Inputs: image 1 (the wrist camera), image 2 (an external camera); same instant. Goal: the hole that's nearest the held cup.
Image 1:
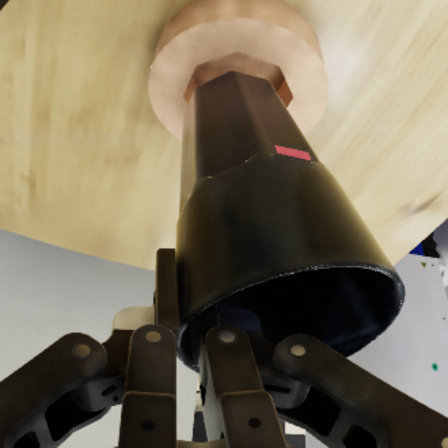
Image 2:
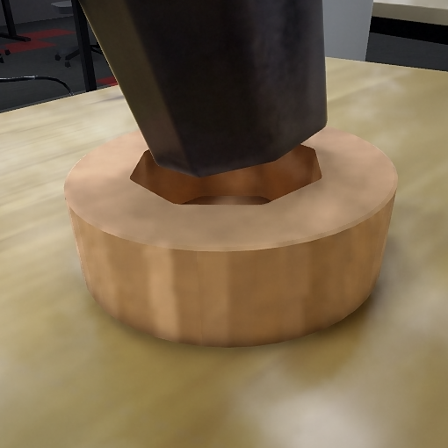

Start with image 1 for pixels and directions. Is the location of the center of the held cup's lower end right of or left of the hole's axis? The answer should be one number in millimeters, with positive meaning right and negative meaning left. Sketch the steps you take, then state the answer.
Leading end at (232, 113), hole at (238, 97)
Gap along the axis ≈ 7.8 mm
Pushed straight in, it lands at (233, 103)
Its miss has a component of 4.6 px left
Scale that way ≈ 1.84 px/mm
Offset = 4.6 / 1.84 = 2.5 mm
=> -2.5
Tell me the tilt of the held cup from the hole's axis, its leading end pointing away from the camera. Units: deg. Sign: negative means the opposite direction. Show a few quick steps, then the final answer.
If it were straight, the held cup would be seen about 43° from end-on
It's seen about 35° from end-on
Its back end leans 43 - 35 = 8° toward the camera, so its leading end points away from the camera
=> 8
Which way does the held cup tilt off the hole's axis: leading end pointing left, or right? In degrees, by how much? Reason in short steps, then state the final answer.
Leading end at (232, 113)
50 mm back along its center line: (250, 175)
If it were straight, that would be at (229, 187)
The difference has a component of 19.9 px right
At about 2.22 px/mm, that's 19.9 / 2.22 = 9.0 mm
Its back end leans asin(9.0 / 50) = 10° that way, so its leading end points left
=> Left, 10°
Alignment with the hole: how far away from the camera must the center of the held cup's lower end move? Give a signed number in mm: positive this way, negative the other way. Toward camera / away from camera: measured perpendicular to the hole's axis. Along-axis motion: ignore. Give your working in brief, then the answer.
Image 1: leading end at (232, 113), hole at (238, 97)
Image 2: leading end at (239, 134), hole at (225, 163)
Let g be the gap along the axis, d the offset away from image 1's camera, and s the offset to the right in image 1
s ≈ -2.5 mm
In image 1 it looks 8.6 mm out along the axis: 0.65 g + 0.76 d + 0.01 s = 8.6
In image 2 it looks 8.3 mm out along the axis: 0.93 g + 0.33 d + 0.18 s = 8.3
Solving: g = 7.7 mm, d = 4.7 mm
=> -4.7
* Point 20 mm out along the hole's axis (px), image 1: (237, 122)
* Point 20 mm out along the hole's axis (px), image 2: (224, 96)
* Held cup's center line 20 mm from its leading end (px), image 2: (222, 68)
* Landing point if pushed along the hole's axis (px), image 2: (239, 159)
